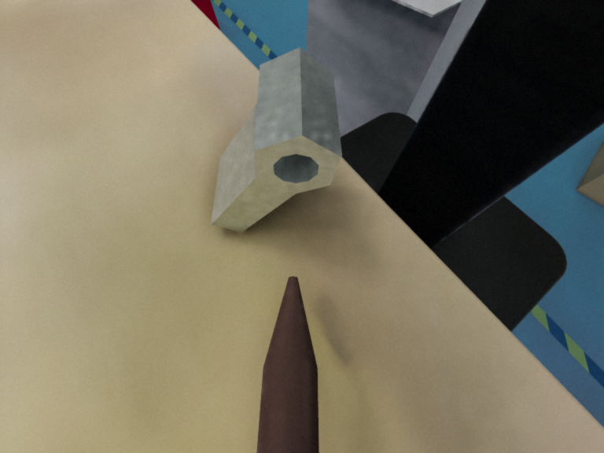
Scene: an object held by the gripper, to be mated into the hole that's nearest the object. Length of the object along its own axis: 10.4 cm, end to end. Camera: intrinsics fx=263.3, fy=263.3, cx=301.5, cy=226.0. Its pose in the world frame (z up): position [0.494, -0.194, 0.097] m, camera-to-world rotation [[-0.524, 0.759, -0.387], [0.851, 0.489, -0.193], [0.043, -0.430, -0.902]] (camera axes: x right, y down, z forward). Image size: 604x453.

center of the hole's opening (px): (296, 169)

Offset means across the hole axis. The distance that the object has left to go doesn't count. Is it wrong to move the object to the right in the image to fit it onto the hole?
No

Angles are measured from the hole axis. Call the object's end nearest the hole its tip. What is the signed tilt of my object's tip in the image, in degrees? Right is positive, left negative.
2°
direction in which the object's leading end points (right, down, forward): [0.01, -0.86, 0.51]

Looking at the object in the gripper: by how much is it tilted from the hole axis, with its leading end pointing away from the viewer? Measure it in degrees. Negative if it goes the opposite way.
+5

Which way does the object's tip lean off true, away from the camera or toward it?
Away
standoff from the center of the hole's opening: 29.5 mm

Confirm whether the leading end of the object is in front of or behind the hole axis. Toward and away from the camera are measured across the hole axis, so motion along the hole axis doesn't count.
in front

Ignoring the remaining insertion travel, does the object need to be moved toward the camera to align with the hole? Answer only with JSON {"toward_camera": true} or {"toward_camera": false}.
{"toward_camera": false}
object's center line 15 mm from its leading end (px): (290, 356)

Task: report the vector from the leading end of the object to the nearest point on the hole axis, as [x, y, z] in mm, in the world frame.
[-0.5, 0.8, -1.3]

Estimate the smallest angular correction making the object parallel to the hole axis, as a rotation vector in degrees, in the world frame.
[-3, 5, 2]

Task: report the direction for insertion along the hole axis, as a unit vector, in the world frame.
[-0.84, -0.54, 0.00]
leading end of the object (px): (293, 277)
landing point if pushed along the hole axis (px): (292, 166)
